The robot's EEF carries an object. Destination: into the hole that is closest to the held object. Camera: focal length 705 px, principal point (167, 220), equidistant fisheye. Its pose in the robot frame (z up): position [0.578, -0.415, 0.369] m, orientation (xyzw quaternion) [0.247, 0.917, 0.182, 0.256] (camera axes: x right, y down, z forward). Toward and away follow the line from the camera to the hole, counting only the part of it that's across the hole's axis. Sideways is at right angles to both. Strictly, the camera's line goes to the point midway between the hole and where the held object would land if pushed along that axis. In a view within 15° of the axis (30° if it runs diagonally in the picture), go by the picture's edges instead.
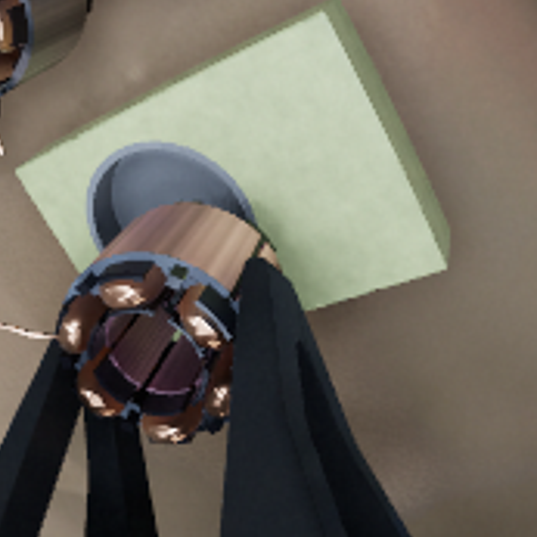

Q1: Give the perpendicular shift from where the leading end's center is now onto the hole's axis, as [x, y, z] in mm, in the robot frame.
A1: [10.5, -8.9, 0.0]
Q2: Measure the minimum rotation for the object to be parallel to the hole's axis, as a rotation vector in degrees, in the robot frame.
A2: [-3, 6, 0]
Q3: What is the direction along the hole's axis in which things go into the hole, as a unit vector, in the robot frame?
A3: [0.00, 0.00, -1.00]
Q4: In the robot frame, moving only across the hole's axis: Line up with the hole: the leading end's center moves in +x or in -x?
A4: +x
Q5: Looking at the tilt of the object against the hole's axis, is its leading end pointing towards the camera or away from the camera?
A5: away
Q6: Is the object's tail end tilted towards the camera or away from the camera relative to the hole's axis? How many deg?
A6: 7° towards
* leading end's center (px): (202, 278)
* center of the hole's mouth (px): (168, 228)
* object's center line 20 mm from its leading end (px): (171, 326)
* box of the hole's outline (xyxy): [93, 149, 250, 299]
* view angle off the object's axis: 32°
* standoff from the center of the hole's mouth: 14.6 mm
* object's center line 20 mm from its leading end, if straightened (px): (166, 334)
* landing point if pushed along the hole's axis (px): (225, 243)
